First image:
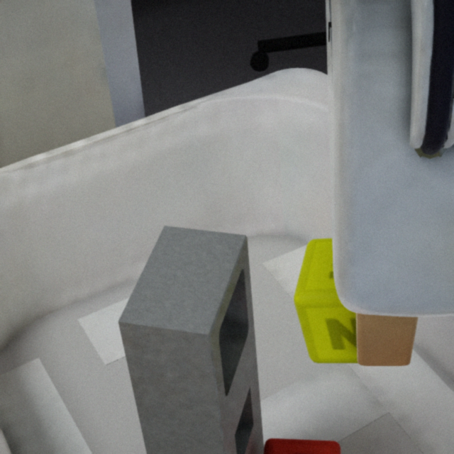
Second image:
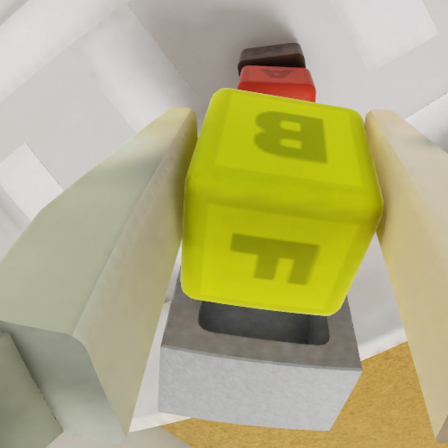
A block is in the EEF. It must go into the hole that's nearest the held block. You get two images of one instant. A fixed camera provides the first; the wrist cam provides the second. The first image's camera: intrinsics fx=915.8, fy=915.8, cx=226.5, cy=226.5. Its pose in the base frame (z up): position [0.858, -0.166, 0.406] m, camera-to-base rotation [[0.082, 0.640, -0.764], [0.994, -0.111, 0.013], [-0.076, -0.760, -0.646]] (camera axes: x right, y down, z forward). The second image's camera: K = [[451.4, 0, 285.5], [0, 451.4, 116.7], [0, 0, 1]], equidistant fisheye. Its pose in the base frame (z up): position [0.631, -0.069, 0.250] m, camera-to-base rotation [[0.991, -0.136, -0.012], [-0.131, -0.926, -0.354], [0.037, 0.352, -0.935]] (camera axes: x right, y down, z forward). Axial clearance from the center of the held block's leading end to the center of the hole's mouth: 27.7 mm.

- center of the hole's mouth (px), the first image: (234, 332)
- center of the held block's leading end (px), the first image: (307, 300)
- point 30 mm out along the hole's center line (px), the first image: (311, 343)
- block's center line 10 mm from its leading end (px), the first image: (334, 300)
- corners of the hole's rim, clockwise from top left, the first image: (243, 264), (249, 330), (225, 400), (218, 333)
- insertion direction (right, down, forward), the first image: [-0.96, -0.11, 0.24]
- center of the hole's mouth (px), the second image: (265, 294)
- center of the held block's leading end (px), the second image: (263, 255)
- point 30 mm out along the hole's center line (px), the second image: (285, 213)
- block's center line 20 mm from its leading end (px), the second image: (277, 192)
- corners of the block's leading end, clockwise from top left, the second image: (204, 198), (327, 217), (335, 320), (181, 300)
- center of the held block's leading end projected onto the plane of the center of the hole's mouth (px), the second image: (244, 332)
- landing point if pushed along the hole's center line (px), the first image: (235, 291)

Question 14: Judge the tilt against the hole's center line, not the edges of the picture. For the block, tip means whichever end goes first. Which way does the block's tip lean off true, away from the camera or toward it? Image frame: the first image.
Away

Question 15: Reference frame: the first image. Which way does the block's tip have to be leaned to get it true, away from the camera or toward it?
Toward

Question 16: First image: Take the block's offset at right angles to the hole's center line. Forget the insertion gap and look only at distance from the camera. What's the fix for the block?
Move it away from the camera.

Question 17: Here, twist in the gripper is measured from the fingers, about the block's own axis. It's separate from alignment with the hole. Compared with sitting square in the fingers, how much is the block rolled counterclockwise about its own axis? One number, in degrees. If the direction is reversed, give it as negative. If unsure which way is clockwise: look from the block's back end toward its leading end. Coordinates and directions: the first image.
-1

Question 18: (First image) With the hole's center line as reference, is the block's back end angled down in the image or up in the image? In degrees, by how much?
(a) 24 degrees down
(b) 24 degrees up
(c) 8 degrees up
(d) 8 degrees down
c

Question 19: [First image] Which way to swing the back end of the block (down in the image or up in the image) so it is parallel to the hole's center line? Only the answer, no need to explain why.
down

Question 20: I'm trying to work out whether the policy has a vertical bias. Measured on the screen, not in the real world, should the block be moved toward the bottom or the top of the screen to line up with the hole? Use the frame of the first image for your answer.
Bottom

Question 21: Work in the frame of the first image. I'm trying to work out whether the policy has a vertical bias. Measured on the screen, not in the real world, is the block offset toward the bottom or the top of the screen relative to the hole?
Top
